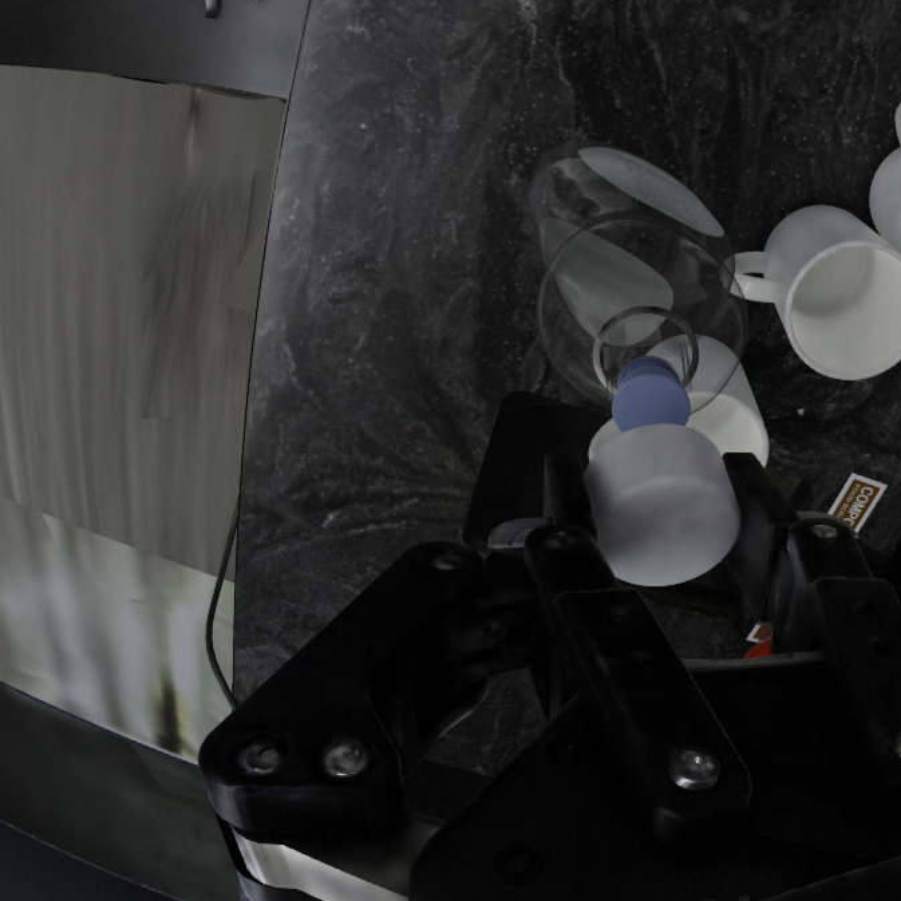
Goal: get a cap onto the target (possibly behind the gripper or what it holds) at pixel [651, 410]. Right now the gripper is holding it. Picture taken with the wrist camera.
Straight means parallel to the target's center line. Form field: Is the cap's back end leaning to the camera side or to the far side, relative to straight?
The back end leans 7° to the far side.

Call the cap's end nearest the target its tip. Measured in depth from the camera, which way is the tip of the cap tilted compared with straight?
Toward the camera

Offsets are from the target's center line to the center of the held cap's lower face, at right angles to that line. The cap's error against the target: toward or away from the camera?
Toward

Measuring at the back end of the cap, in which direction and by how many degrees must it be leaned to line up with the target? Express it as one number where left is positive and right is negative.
+8°
